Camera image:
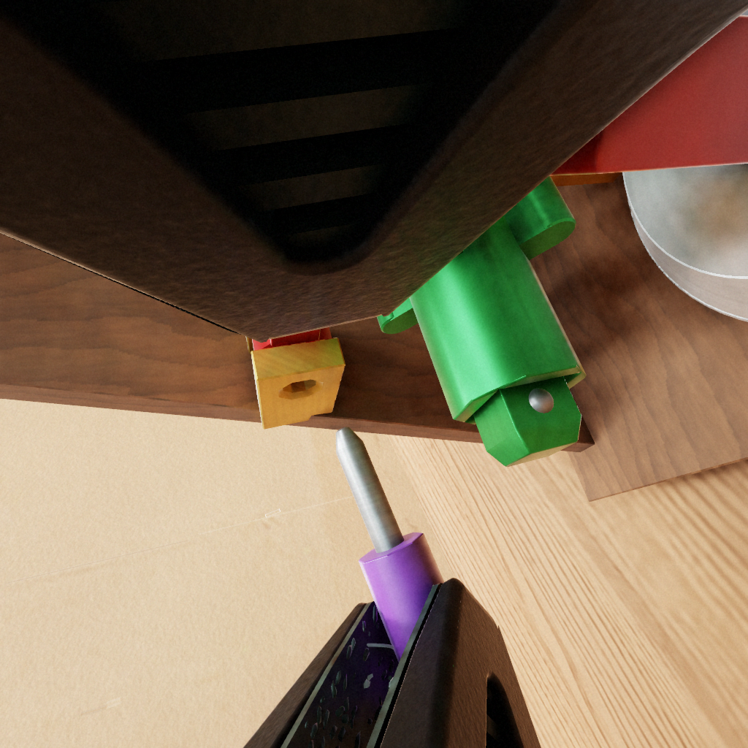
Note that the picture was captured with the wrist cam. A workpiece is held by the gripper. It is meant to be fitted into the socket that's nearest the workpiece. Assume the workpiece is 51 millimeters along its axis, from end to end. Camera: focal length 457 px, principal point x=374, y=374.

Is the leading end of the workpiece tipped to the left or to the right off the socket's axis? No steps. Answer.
Left

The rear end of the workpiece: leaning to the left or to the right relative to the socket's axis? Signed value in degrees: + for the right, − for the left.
8

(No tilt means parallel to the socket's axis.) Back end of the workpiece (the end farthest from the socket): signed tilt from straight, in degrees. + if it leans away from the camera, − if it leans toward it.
10°

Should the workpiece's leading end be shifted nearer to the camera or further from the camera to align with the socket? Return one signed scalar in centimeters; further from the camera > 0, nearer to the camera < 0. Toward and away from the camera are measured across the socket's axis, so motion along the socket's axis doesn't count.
-0.9

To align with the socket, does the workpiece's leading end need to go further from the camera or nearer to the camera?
Nearer

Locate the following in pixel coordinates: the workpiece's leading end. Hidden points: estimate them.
x=342, y=428

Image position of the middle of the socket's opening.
x=300, y=389

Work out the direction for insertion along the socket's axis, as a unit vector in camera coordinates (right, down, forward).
[-0.27, -0.89, 0.37]

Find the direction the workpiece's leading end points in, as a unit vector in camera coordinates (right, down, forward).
[-0.39, -0.90, 0.18]

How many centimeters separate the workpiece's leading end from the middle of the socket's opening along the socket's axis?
0.7 cm

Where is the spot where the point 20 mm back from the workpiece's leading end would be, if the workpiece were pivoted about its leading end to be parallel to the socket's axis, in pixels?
x=367, y=526

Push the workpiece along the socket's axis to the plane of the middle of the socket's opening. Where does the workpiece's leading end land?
x=334, y=398
